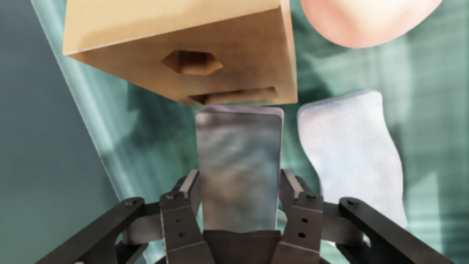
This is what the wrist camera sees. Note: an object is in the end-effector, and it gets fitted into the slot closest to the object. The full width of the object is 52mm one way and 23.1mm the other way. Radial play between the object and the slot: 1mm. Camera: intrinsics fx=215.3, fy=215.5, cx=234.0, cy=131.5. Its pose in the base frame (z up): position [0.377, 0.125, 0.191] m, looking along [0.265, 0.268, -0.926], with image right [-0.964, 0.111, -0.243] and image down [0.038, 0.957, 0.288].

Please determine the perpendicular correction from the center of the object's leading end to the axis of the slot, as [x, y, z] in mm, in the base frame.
[4.3, 0.4, -0.8]

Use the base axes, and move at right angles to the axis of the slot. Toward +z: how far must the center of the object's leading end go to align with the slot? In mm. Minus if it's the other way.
-0.8

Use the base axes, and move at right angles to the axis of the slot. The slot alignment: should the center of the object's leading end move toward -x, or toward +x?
+x

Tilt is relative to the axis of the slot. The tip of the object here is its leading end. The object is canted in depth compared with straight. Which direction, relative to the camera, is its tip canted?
Toward the camera

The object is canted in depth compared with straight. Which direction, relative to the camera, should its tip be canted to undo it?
Away from the camera

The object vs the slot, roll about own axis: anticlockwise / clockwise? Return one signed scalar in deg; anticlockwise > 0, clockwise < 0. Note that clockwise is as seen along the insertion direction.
-3

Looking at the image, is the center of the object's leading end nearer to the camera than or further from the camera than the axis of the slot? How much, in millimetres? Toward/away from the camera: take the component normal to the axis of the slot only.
Hard to tell from this view: probably between 5.0 mm nearer and 5.0 mm further. I'd look again from closer, or from another side.

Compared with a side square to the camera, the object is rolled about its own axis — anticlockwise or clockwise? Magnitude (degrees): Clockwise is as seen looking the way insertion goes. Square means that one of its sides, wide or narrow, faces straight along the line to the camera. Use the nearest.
anticlockwise, 13 degrees
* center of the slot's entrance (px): [233, 97]
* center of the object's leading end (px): [240, 109]
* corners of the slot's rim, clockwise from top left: [185, 96], [274, 86], [279, 98], [204, 105]
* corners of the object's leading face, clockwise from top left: [195, 112], [208, 104], [282, 107], [280, 116]
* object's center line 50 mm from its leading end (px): [240, 180]
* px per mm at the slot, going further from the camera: 0.4
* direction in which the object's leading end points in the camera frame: [-0.01, -0.94, -0.33]
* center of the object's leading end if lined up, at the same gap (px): [233, 110]
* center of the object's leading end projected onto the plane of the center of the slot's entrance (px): [240, 96]
